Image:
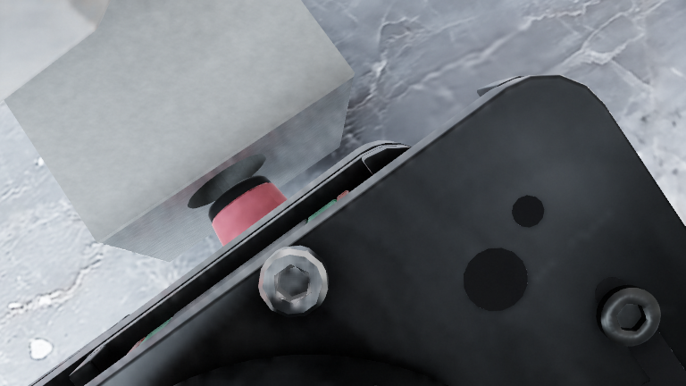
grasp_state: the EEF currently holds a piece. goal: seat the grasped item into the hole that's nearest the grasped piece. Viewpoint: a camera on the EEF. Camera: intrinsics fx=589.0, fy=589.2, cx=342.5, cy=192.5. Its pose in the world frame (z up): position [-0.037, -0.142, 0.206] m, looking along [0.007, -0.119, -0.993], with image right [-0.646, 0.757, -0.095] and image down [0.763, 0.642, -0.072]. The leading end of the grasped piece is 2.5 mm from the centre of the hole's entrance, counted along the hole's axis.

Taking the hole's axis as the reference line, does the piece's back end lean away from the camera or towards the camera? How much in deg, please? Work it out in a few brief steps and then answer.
If it were straight, the piece would be seen about 77° from end-on
It's seen about 77° from end-on
Its back end leans 77 - 77 = 0°
Answer: 0°

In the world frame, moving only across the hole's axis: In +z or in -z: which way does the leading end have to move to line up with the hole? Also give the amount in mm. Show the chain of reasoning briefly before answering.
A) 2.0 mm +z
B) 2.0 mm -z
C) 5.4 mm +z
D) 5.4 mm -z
Move right ≈ 0.2 mm, along [-0.95, 0.24, -0.18]
Move away from the camera ≈ -2.1 mm, along [0.18, -0.04, -0.98]
z: 0.2 × -0.18 + -2.1 × -0.98 = 2.0 mm
Answer: A

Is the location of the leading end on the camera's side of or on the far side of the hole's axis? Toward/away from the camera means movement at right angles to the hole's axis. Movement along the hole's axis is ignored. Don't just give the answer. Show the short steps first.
Leading end at (233, 191), hole at (227, 181)
Gap along the axis ≈ 2.5 mm
Pushed straight in, it lands at (228, 183)
Its miss has a component of 1.9 px away from the camera
Scale that way ≈ 0.91 px/mm
Offset = 1.9 / 0.91 = 2.1 mm
Answer: Far side

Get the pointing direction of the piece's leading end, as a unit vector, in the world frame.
[-0.23, -0.97, -0.01]

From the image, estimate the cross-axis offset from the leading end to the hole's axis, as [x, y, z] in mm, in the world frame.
[-0.6, 0.1, 2.0]

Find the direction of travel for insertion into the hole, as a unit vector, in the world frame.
[-0.24, -0.97, 0.00]

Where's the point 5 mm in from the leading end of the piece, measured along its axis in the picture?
(244, 206)

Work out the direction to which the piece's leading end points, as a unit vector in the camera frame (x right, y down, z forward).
[-0.59, -0.80, 0.12]
